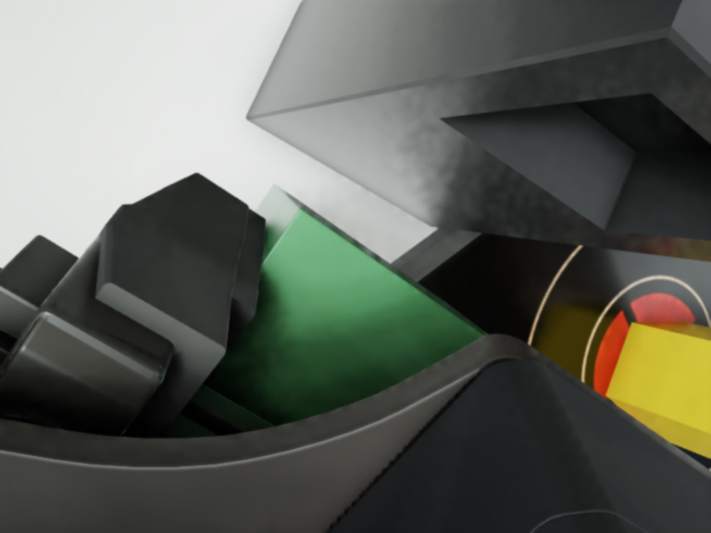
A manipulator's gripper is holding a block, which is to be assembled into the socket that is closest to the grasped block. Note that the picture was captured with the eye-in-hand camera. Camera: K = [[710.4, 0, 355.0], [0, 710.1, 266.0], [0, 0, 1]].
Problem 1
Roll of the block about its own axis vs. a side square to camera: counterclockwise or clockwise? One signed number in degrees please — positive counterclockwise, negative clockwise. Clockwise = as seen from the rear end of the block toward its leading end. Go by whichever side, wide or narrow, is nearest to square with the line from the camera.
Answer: -17.6
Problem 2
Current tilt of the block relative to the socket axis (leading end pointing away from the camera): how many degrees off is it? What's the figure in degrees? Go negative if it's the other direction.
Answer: -5.9
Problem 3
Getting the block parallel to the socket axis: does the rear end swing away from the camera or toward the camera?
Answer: toward
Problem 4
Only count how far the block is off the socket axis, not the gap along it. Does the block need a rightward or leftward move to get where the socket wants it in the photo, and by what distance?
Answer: Rightward, 25.4 mm
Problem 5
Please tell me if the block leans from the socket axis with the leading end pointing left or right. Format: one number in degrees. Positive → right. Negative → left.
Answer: +11.6
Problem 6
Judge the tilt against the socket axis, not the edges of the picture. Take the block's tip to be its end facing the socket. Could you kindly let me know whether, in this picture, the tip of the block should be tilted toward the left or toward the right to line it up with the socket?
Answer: The tip should be tilted toward the left.
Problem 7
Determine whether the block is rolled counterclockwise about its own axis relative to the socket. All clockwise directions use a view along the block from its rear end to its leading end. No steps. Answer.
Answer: yes
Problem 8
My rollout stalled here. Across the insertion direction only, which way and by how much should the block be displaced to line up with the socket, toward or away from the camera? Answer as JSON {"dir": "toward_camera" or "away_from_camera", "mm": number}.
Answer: {"dir": "toward_camera", "mm": 0.9}
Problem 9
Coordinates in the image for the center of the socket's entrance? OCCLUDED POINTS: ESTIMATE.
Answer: (621, 180)
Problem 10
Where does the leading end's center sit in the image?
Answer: (389, 265)
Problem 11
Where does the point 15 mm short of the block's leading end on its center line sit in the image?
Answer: (331, 348)
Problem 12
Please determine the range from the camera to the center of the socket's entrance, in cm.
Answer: 10.9 cm
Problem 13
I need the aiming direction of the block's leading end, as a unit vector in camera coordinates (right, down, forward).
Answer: [0.57, -0.82, -0.05]
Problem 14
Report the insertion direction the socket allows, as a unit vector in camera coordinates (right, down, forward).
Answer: [0.41, -0.91, 0.09]
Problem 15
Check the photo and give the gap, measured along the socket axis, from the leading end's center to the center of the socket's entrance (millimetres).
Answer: 24.4
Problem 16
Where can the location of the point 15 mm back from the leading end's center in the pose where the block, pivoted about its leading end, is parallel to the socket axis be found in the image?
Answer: (347, 359)
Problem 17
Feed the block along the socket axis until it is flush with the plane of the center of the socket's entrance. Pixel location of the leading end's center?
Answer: (456, 118)
